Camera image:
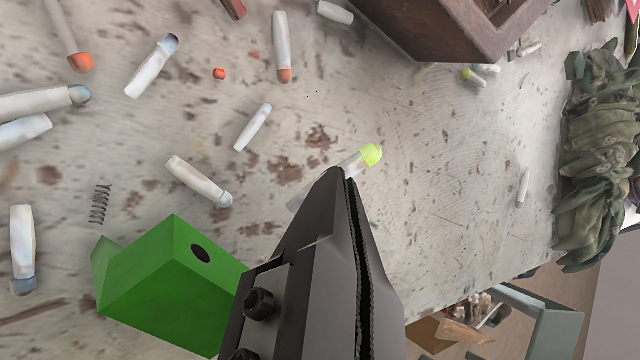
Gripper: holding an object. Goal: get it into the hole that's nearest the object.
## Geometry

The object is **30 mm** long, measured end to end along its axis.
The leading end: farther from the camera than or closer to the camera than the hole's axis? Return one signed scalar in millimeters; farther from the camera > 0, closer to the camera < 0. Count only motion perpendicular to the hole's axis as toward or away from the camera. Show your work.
Leading end at (289, 209), hole at (200, 253)
Gap along the axis ≈ 26.6 mm
Pushed straight in, it lands at (213, 263)
Its miss has a component of 4.4 px farther from the camera
Scale that way ≈ 1.68 px/mm
Offset = 4.4 / 1.68 = 2.6 mm
Answer: 2.6

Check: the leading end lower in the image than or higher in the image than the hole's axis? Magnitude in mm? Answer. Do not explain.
lower, 4.4 mm
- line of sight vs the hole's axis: 64°
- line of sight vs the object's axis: 78°
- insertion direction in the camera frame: [-0.81, 0.58, 0.08]
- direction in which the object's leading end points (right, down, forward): [-0.82, 0.57, 0.10]
